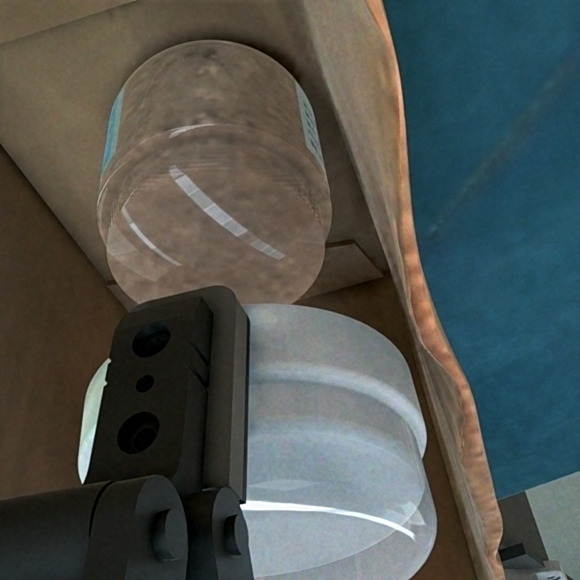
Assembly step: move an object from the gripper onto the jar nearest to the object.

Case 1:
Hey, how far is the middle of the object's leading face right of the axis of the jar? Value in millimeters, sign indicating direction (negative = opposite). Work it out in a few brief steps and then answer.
Leading end at (252,410), jar at (217,257)
Gap along the axis ≈ 55.9 mm
Pushed straight on, it lands at (241,237)
Its miss has a component of 24.5 px right
Scale that way ≈ 3.6 px/mm
Offset = 24.5 / 3.6 = 6.8 mm
Answer: 6.8
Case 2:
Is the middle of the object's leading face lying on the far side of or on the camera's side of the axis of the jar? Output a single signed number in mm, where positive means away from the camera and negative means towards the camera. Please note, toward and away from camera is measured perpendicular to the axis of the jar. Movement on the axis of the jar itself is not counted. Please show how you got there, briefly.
Leading end at (252,410), jar at (217,257)
Gap along the axis ≈ 55.9 mm
Pushed straight on, it lands at (241,237)
Its miss has a component of 19.8 px towards the camera
Scale that way ≈ 2.6 px/mm
Offset = 19.8 / 2.6 = 7.6 mm
Answer: -7.6
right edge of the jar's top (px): (325,253)
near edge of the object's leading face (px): (250,303)
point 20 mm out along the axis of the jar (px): (219,311)
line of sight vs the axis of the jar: 45 deg
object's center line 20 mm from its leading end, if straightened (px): (257,495)
